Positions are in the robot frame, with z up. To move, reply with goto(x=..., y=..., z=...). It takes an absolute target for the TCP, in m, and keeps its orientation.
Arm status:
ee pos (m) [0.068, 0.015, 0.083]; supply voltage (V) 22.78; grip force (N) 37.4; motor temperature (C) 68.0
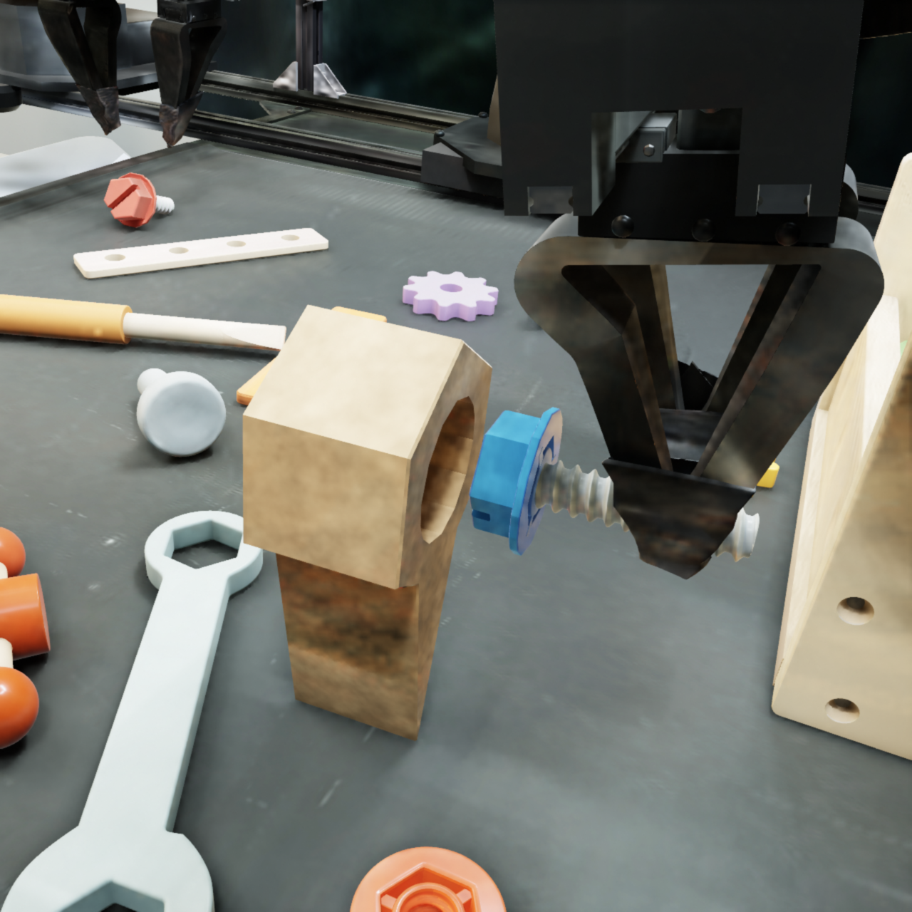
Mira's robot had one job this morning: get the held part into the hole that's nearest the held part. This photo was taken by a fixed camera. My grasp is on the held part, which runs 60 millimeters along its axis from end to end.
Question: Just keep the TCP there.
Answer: goto(x=0.068, y=0.015, z=0.083)

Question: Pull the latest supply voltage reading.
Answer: 22.78 V
